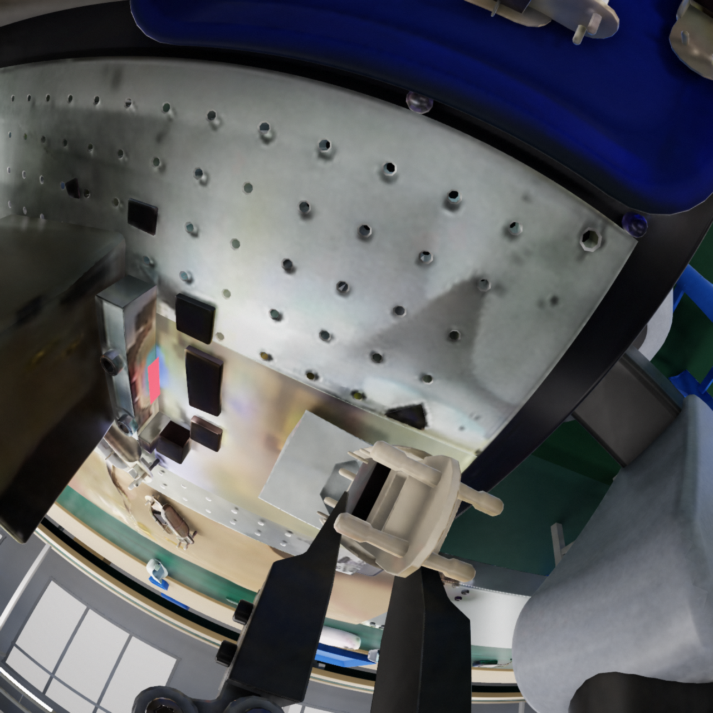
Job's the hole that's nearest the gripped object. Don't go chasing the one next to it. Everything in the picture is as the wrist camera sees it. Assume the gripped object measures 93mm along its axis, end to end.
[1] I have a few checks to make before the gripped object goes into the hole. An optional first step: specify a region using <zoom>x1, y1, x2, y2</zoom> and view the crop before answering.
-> <zoom>280, 430, 460, 610</zoom>
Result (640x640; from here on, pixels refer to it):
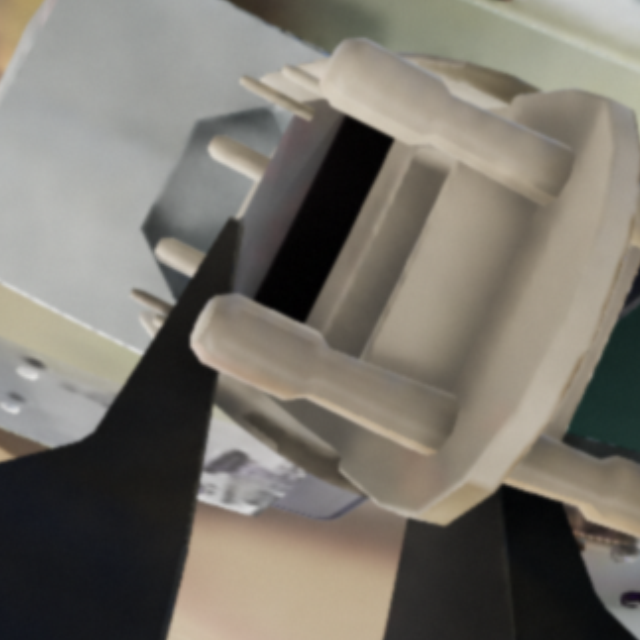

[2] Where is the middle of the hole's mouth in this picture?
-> (235, 207)

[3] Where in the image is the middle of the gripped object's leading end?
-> (241, 224)

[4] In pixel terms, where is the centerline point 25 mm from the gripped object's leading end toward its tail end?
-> (287, 239)

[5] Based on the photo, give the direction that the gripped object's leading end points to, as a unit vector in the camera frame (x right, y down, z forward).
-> [-0.21, 0.31, 0.93]

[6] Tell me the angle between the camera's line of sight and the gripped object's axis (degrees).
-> 11

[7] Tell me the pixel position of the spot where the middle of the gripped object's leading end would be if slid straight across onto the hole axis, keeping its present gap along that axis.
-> (245, 209)

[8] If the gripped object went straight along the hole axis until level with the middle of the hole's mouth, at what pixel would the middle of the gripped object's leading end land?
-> (231, 221)

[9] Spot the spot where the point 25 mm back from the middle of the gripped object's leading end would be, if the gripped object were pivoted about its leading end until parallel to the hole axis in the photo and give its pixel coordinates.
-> (286, 238)

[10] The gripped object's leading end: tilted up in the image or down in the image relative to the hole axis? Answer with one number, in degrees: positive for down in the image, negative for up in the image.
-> 0

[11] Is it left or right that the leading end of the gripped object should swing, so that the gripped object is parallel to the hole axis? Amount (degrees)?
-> 0°

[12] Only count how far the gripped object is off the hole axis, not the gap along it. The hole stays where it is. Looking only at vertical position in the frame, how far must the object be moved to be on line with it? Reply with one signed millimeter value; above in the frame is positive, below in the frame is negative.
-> +2 mm

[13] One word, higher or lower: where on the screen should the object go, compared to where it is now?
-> higher
